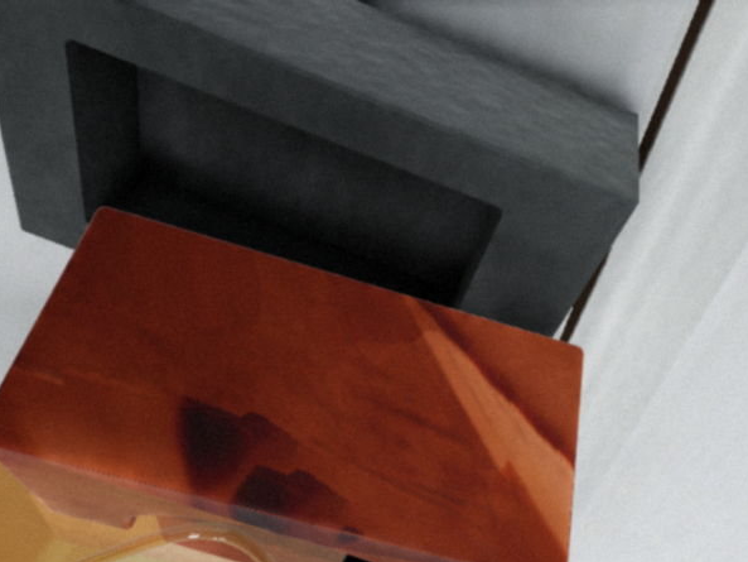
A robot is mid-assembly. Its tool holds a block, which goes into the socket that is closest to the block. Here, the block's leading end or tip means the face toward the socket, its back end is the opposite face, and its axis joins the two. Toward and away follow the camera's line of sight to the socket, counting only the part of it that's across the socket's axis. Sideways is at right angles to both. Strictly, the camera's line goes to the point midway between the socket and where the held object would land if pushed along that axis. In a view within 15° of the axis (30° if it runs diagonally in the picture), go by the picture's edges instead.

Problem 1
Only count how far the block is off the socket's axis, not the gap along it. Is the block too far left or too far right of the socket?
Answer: right
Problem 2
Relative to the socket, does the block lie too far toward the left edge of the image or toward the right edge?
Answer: It lies too far toward the right edge.
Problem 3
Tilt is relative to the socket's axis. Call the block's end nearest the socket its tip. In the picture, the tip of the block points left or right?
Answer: left
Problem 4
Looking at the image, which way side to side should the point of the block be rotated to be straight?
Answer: Right
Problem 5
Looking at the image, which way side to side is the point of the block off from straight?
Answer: Left
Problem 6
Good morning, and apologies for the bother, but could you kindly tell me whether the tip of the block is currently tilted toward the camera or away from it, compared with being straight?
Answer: Toward
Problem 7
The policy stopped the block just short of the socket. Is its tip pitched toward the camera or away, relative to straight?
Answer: Its tip is pitched toward the camera.
